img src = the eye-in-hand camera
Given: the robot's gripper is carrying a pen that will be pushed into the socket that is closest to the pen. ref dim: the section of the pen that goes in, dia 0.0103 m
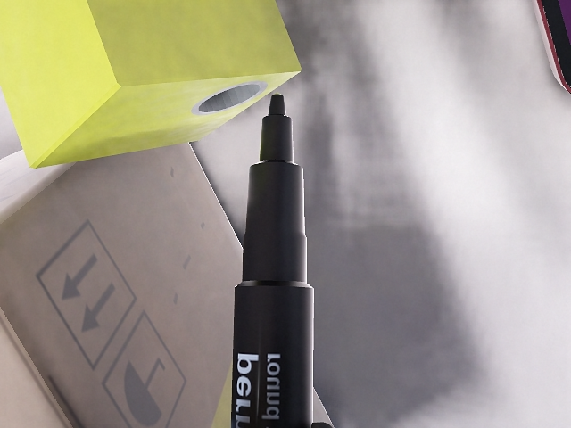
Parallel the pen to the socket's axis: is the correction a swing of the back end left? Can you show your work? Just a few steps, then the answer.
Leading end at [277, 91]
50 mm back along its center line: [272, 362]
If it were straight, that would be at [373, 340]
The difference has a component of 100.0 px left
At about 5.54 px/mm, that's 100.0 / 5.54 = 18.1 mm
Its back end leans asin(18.1 / 50) = 21° that way, so its leading end points right
Answer: No

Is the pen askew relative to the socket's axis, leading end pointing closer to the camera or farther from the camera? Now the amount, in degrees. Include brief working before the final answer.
If it were straight, the pen would be seen about 76° from end-on
It's seen about 69° from end-on
Its back end leans 76 - 69 = 7° closer to the camera, so its leading end points farther from the camera
Answer: Farther, 7 degrees

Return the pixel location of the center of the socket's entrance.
[229, 98]

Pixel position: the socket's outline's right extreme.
[260, 86]

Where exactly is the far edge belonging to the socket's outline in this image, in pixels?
[233, 105]

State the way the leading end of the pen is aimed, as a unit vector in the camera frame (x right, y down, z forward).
[0.01, -0.99, 0.17]

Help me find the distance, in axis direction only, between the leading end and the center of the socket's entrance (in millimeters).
2.0 mm

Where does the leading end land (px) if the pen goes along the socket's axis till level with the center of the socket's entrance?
[273, 82]
